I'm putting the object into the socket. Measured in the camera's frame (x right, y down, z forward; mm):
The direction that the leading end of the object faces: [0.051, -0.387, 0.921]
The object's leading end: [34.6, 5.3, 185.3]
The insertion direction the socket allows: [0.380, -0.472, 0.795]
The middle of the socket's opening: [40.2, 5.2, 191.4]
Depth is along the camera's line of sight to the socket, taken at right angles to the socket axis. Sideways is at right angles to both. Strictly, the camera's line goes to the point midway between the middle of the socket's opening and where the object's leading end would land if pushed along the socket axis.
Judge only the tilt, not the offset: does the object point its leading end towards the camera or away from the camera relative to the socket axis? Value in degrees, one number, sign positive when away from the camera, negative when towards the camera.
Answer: 13
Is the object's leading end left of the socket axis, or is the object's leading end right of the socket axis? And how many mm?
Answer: Left, 3.9 mm
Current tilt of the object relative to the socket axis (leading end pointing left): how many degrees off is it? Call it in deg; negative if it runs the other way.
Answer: 17
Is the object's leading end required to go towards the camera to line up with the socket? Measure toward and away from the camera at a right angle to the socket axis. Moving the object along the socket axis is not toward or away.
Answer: No
